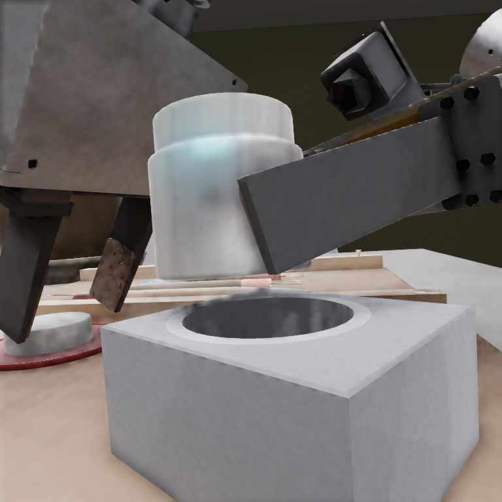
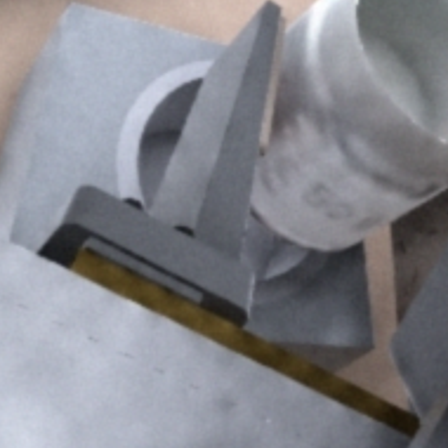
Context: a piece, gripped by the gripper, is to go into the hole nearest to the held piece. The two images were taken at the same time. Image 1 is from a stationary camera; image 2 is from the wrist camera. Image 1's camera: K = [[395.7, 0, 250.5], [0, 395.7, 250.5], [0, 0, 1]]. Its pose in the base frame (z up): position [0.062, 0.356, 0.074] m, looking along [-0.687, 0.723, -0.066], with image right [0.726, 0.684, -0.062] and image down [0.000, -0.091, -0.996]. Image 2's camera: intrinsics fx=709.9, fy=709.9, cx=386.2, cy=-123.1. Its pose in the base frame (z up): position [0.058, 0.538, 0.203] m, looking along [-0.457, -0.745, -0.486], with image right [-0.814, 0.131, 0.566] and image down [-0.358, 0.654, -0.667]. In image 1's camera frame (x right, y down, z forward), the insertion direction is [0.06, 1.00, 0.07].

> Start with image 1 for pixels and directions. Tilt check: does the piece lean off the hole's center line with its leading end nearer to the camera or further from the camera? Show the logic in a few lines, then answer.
If it were straight, the piece would be seen about 83° from end-on
It's seen about 87° from end-on
Its tail end leans 87 - 83 = 4° further from the camera, so its leading end points nearer to the camera
=> Nearer

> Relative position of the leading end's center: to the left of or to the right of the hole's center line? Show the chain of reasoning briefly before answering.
Leading end at (235, 272), hole at (267, 313)
Gap along the axis ≈ 12.6 mm
Pushed straight in, it lands at (237, 310)
Its miss has a component of 29.4 px to the left
Scale that way ≈ 3.11 px/mm
Offset = 29.4 / 3.11 = 9.5 mm
=> Left

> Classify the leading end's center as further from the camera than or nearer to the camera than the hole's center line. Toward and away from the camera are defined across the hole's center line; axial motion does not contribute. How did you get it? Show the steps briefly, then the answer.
Image 1: leading end at (235, 272), hole at (267, 313)
Image 2: leading end at (305, 147), hole at (239, 168)
Let g be the gap along the axis, d the offset away from image 1's camera, and s the offset to the right in image 1
s ≈ -9.5 mm
In image 1 it looks 13.8 mm out along the axis: 0.97 g + 0.22 d + 0.01 s = 13.8
In image 2 it looks 8.0 mm across the axis (right is positive): 1.0 d - 0.09 s = 8.0
Solving: g = 12.7 mm, d = 7.1 mm
=> Further
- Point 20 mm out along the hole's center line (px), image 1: (263, 250)
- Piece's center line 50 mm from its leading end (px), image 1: (223, 121)
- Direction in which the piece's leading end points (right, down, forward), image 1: [0.08, 1.00, -0.01]
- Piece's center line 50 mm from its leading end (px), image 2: (434, 50)
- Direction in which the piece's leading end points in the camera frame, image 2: [-0.62, 0.61, 0.49]
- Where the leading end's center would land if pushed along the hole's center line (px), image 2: (280, 171)

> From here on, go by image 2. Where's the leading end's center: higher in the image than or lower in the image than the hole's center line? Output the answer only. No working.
Lower
